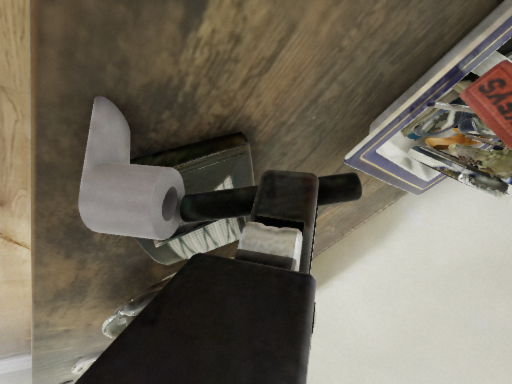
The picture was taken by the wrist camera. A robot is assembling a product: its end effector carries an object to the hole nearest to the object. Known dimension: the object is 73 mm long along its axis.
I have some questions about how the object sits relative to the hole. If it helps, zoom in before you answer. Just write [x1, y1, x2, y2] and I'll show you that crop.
[110, 130, 260, 280]
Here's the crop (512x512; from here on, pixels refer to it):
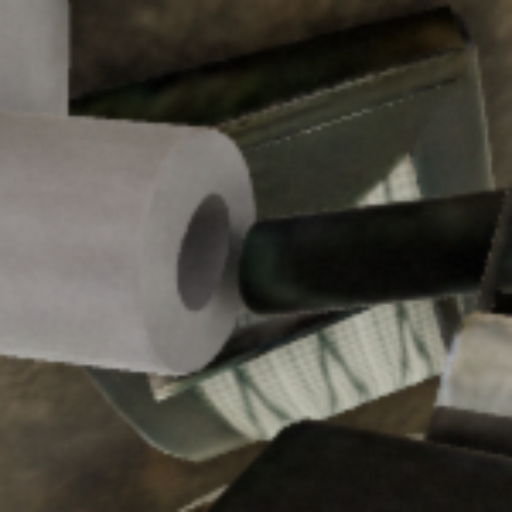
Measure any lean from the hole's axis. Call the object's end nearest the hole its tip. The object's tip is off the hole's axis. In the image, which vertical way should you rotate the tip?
Up
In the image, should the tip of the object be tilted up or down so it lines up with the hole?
up
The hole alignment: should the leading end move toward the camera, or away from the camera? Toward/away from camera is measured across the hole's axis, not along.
toward
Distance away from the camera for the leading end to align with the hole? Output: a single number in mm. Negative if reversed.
-9.0
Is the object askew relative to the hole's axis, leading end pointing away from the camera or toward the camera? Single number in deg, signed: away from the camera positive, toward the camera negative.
+3
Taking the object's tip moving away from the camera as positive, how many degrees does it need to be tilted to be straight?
-3°
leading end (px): [250, 269]
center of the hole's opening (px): [205, 251]
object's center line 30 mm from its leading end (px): [483, 239]
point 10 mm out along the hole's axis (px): [288, 260]
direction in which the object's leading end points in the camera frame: [-0.98, 0.13, 0.15]
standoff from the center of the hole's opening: 1.9 mm
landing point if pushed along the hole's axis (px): [235, 268]
